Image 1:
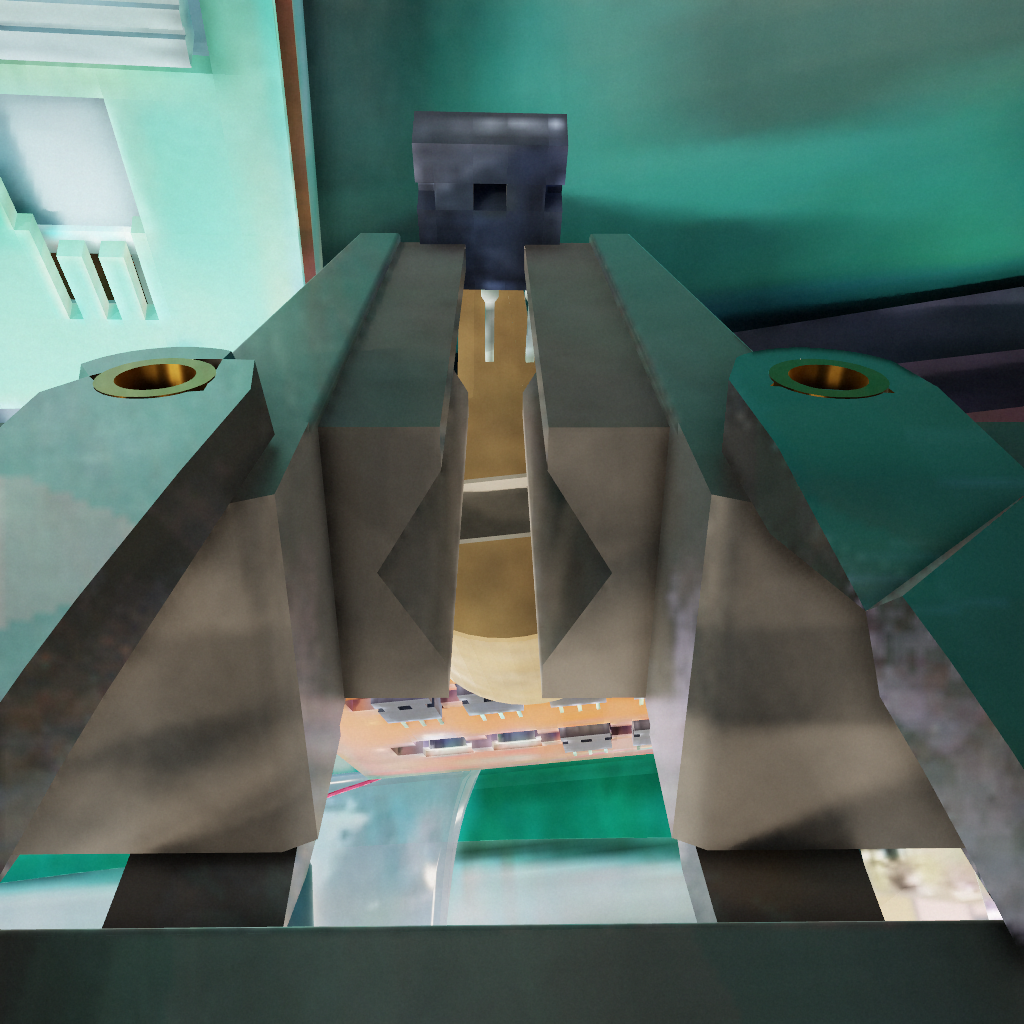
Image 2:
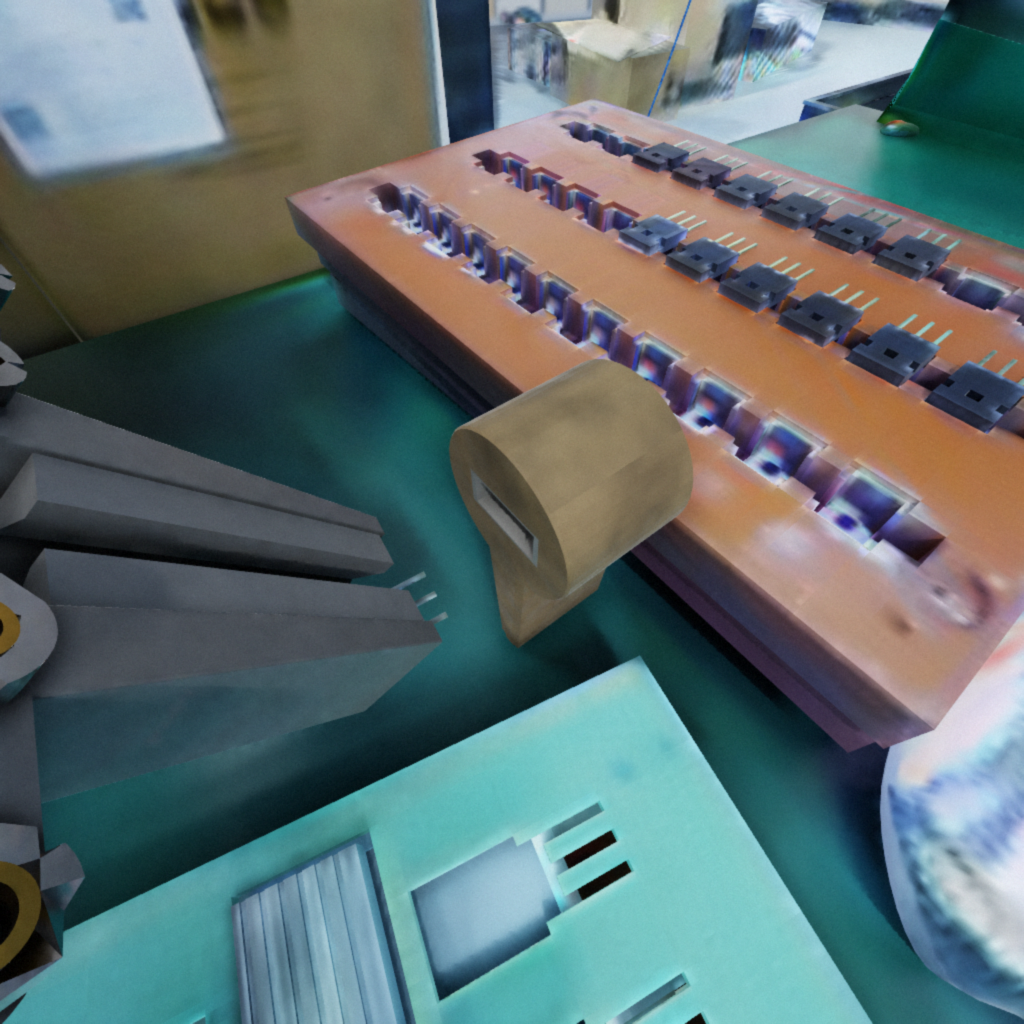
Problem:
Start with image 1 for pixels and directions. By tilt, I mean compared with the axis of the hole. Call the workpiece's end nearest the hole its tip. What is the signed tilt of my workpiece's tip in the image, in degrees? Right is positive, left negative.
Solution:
-8°

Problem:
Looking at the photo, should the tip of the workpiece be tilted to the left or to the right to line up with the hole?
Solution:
To the right.

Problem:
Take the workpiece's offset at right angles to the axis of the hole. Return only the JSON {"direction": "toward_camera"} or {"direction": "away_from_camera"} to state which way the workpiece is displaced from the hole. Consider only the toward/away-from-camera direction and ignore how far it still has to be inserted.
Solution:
{"direction": "away_from_camera"}

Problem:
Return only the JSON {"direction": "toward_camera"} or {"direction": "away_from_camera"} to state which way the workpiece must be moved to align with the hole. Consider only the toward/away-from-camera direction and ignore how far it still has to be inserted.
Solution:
{"direction": "toward_camera"}

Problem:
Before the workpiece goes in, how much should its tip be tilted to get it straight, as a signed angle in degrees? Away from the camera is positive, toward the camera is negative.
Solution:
+3°

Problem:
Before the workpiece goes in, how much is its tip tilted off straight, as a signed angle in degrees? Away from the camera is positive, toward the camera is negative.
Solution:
-3°

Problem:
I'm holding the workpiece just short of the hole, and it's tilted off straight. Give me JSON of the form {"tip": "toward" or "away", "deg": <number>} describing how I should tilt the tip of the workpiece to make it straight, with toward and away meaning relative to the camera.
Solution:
{"tip": "away", "deg": 3}

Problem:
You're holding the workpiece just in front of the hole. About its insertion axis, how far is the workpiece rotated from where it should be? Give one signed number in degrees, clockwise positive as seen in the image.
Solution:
+4°
